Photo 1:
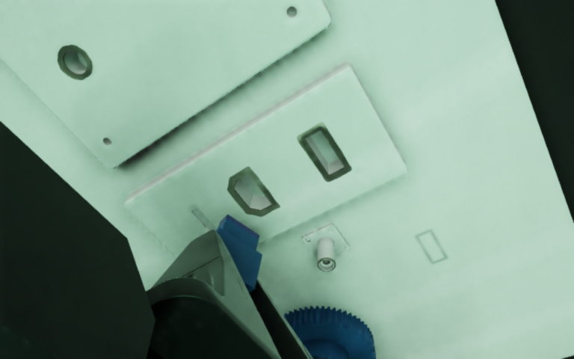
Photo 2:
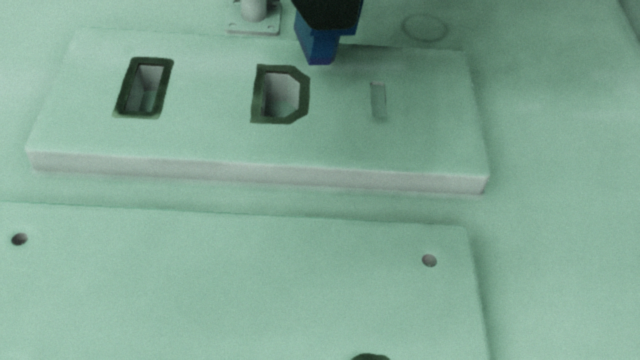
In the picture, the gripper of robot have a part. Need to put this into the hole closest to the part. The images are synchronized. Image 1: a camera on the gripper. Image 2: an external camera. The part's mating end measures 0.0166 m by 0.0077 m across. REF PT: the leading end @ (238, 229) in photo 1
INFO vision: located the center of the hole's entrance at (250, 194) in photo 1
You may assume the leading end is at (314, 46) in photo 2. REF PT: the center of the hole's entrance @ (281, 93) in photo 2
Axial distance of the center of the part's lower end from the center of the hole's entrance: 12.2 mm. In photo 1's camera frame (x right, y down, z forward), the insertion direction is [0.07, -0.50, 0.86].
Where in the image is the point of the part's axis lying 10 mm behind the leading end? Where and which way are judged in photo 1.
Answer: (233, 247)
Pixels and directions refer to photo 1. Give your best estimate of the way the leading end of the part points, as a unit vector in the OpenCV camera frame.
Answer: [0.12, -0.60, 0.79]
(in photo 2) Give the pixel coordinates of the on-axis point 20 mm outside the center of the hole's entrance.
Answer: (282, 34)
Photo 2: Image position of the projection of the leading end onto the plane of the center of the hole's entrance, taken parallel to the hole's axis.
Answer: (312, 80)
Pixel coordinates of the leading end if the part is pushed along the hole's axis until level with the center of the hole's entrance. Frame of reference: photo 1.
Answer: (243, 212)
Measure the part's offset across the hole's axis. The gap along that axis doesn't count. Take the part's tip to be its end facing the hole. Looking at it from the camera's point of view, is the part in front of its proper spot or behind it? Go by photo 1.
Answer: behind
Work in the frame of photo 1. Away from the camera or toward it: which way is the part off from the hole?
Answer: away
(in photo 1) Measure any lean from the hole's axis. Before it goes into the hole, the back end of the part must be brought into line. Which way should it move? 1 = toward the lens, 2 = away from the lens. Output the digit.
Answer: 1
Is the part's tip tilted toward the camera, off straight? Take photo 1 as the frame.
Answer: Yes.
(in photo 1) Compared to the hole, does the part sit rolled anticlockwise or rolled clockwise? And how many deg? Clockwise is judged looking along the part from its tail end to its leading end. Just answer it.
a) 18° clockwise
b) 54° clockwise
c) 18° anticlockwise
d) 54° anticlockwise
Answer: c
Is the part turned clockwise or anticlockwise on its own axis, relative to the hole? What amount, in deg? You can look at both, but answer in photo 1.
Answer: anticlockwise, 18°
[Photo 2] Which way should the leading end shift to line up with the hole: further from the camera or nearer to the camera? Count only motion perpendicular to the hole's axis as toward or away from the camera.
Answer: nearer
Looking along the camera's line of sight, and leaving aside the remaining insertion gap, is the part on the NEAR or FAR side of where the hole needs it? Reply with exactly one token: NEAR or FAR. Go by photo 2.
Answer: FAR
